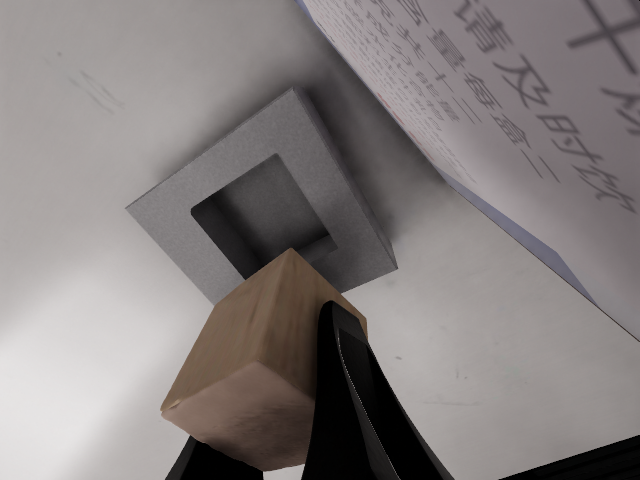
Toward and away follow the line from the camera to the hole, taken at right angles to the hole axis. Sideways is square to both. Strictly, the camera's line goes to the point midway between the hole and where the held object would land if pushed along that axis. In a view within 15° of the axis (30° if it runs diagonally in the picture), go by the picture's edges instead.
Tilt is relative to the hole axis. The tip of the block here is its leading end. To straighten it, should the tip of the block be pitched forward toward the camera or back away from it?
The tip should be pitched back away from the camera.
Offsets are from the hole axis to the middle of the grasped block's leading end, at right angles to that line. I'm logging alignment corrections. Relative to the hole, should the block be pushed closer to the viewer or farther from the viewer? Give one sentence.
It should be pushed closer to the viewer.
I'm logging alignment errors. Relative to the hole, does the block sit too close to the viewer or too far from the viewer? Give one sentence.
It sits too far from the viewer.
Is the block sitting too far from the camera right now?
Yes
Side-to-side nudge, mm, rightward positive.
-29 mm
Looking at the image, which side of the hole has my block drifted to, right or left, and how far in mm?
Right, 29 mm
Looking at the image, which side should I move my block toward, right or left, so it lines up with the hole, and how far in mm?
Left, 29 mm
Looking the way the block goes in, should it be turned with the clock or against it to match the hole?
With it
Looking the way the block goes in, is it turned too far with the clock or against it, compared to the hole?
Against it
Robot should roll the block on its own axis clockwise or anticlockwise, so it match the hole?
clockwise
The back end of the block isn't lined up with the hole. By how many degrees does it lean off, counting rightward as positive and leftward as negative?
+3°
